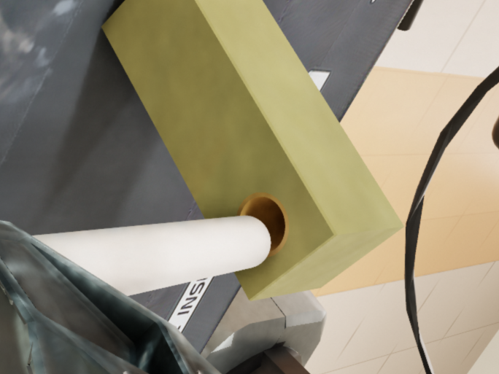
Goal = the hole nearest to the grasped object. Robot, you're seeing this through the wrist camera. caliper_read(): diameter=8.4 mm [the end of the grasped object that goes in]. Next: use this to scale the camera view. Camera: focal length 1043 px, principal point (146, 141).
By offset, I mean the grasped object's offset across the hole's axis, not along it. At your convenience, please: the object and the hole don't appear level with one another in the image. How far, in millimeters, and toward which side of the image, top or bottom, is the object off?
Toward the bottom, 2.4 mm
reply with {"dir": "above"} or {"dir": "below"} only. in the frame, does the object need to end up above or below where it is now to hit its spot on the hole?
{"dir": "above"}
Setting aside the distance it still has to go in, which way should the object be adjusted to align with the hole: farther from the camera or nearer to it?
Nearer
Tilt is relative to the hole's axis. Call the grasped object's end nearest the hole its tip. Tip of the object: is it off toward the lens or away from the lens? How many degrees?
Away from the lens, 16.7°
